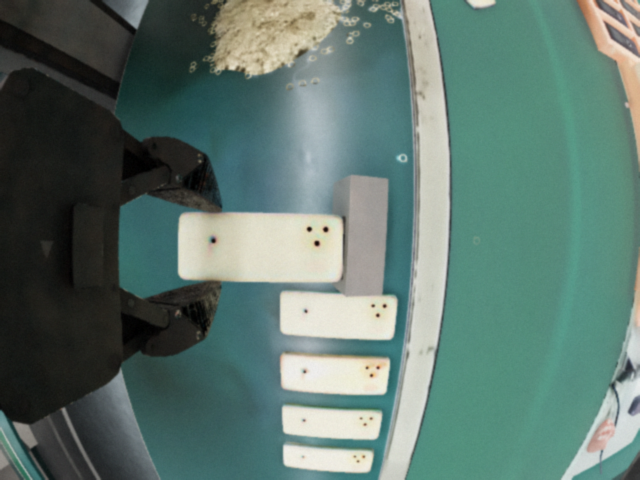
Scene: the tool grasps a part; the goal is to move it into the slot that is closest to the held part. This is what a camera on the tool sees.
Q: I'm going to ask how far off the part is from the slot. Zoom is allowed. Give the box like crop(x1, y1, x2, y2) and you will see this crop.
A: crop(180, 120, 490, 430)
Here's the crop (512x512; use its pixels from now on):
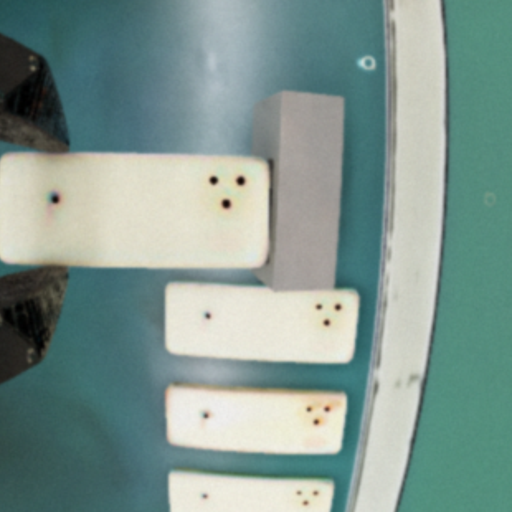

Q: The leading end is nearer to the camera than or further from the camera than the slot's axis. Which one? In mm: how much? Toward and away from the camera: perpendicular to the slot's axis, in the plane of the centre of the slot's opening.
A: Can't tell exactly from this view: probably between 16 mm nearer and 4 mm nearer. A closer look or another angle would help.

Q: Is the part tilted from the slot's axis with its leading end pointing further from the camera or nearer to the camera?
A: nearer

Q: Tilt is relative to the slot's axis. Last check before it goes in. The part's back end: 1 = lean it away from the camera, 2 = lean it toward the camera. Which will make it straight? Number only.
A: 2

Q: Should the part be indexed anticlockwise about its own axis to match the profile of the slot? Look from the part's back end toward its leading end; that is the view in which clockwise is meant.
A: no

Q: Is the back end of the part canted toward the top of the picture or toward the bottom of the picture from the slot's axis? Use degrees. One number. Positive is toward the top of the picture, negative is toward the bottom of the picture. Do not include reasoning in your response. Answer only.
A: 0
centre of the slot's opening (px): (268, 212)
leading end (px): (267, 212)
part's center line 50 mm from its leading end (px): (156, 210)
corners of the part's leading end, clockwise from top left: (266, 163), (270, 161), (269, 263), (264, 261)
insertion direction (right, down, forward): [0.97, 0.02, 0.22]
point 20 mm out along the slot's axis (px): (226, 212)
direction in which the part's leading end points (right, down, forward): [0.99, 0.02, 0.16]
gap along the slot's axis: 3 mm
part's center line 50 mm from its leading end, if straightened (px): (156, 210)
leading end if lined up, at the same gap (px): (263, 212)
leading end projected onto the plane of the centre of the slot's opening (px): (273, 212)
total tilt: 4 degrees
